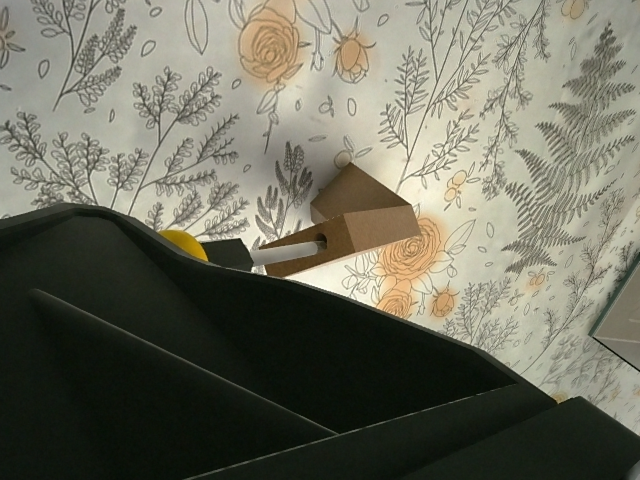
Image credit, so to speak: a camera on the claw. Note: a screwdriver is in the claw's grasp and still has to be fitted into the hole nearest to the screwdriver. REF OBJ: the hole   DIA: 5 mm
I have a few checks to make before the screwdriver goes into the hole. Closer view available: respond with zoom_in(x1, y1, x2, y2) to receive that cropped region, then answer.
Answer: zoom_in(260, 190, 370, 300)
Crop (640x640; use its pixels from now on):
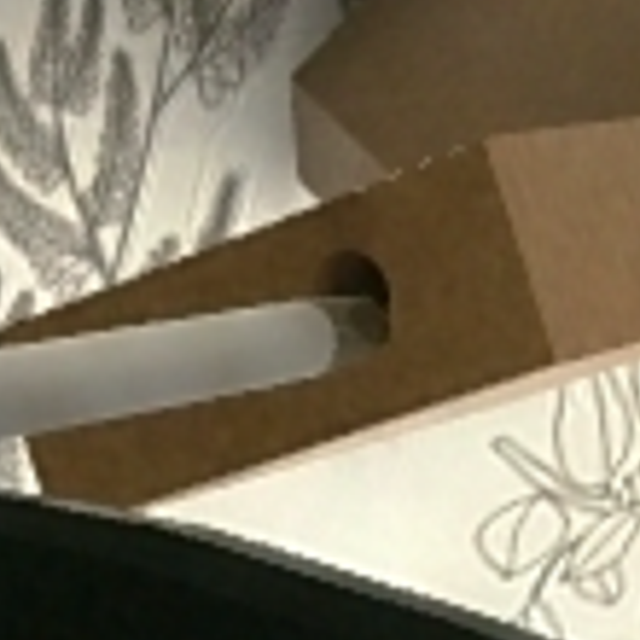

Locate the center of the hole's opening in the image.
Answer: (350, 294)

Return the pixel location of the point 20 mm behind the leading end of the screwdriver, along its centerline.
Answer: (183, 360)

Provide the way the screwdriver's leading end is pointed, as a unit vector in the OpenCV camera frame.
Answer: [0.49, -0.08, 0.87]

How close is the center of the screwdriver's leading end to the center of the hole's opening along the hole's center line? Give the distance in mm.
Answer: 3.2 mm

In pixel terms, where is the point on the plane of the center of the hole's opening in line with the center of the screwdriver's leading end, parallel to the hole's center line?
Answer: (413, 318)

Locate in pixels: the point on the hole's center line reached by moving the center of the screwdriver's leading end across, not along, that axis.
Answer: (320, 301)

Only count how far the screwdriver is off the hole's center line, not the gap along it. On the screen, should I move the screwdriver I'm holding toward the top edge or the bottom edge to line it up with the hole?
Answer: top

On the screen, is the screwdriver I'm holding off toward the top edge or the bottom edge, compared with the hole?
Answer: bottom

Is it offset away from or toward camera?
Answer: Toward

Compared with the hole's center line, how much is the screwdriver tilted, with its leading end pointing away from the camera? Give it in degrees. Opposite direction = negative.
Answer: 0.8

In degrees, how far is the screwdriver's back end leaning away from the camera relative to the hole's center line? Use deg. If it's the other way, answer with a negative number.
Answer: -0.8

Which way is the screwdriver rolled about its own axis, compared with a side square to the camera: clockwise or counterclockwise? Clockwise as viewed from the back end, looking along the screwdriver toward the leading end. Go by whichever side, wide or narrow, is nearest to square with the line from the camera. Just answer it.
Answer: Counterclockwise
